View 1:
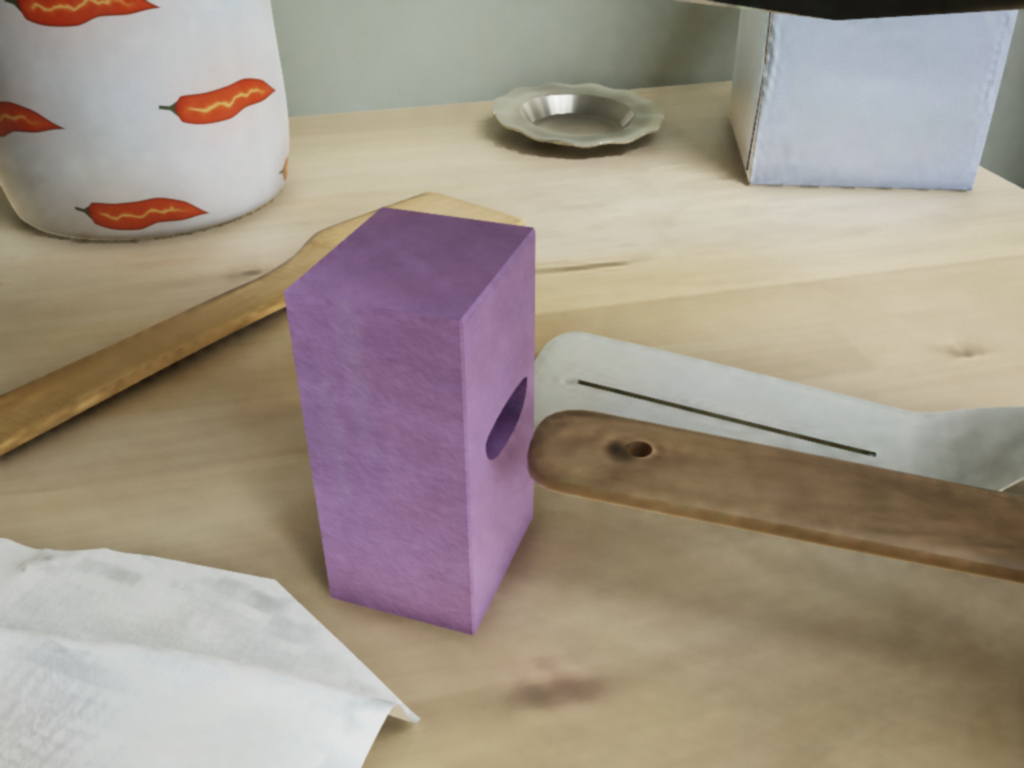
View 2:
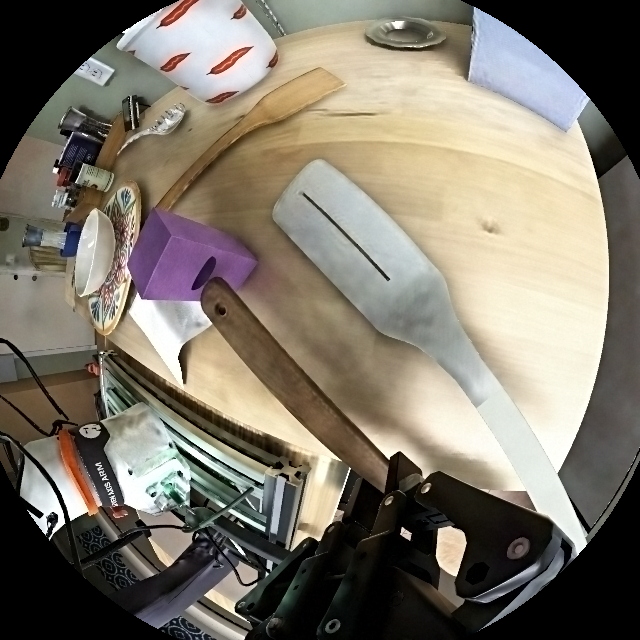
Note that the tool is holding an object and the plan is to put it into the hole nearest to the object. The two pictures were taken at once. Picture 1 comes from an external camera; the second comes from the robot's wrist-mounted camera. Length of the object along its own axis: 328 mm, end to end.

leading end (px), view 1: (534, 446)
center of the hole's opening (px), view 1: (507, 421)
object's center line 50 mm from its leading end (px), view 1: (752, 490)
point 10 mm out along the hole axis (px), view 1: (547, 429)
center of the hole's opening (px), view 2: (204, 274)
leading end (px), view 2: (209, 287)
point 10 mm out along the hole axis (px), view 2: (211, 283)
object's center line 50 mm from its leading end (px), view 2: (251, 339)
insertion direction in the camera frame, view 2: [-0.69, -0.69, 0.23]
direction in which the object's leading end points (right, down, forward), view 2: [-0.69, -0.68, 0.22]
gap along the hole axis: 8 mm
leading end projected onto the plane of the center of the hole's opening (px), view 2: (203, 279)
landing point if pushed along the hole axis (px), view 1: (500, 439)
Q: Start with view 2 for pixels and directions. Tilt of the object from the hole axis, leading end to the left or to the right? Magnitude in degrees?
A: left, 0.5°
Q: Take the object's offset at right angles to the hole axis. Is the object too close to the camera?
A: No.
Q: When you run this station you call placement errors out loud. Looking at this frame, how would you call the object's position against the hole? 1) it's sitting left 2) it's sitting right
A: 1
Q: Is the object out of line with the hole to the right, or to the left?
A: left
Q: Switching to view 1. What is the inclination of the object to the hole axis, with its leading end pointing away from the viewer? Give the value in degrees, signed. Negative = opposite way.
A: -0.5
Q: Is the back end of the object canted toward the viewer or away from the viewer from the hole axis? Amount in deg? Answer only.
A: away, 0.5°
